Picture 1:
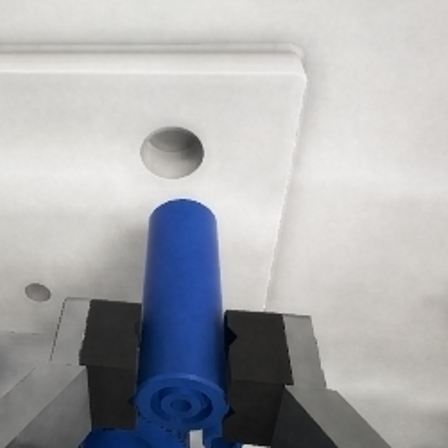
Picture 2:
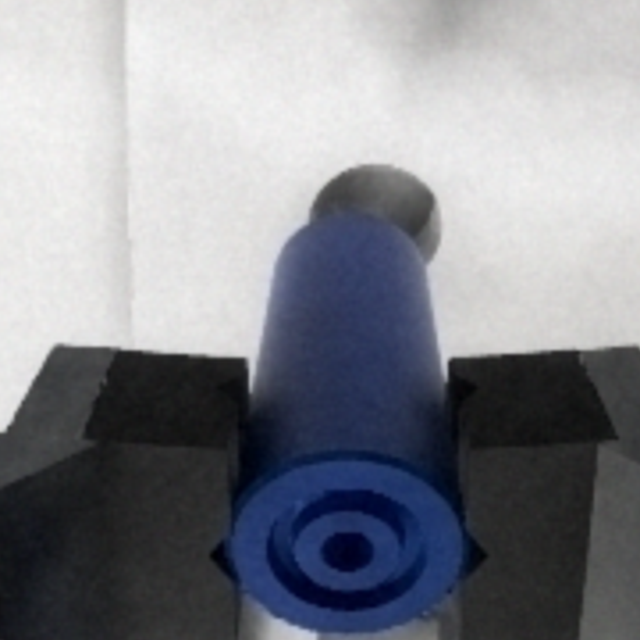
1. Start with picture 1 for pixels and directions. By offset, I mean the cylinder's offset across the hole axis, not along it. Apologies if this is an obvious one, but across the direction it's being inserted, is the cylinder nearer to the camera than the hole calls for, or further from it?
further
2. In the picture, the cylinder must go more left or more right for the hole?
More left
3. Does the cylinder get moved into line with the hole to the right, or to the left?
left
